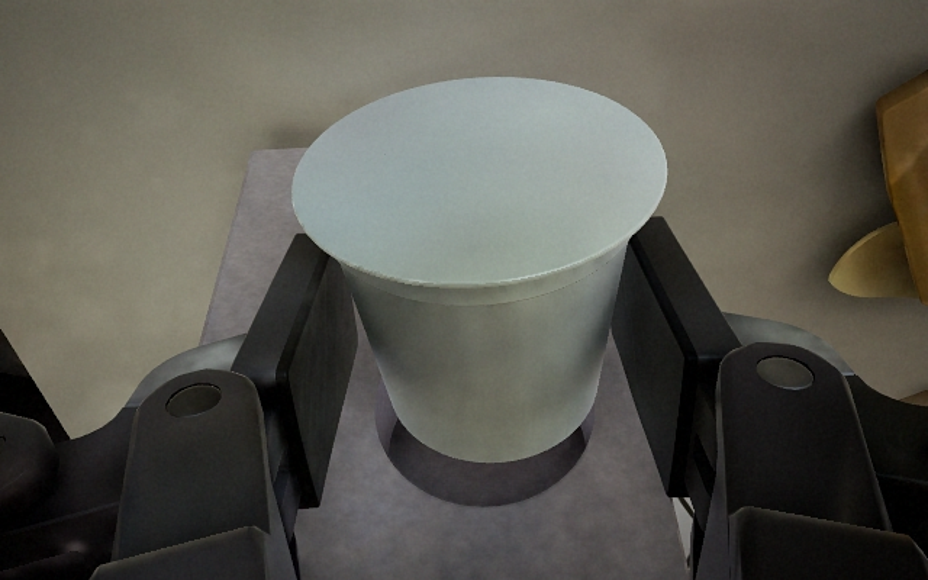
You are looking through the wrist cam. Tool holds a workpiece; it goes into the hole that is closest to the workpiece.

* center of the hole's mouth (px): [483, 400]
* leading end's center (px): [492, 374]
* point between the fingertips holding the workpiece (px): [482, 271]
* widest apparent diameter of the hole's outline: 220 px
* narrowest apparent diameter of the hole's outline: 192 px
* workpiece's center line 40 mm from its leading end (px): [478, 188]
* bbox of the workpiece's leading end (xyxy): [388, 303, 598, 463]
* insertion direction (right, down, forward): [0.05, 0.64, 0.77]
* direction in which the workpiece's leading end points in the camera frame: [0.08, 0.74, 0.67]
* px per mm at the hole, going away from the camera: 4.6
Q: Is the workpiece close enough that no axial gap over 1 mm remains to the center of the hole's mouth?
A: no
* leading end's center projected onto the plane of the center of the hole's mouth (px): [493, 399]
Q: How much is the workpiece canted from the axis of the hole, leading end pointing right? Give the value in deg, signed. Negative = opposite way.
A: +1
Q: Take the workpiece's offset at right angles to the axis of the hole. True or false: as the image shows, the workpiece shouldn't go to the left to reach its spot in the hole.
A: False
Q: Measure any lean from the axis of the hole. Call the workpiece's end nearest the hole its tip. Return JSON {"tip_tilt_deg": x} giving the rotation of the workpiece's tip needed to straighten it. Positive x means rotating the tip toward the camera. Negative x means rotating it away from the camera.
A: {"tip_tilt_deg": -8}
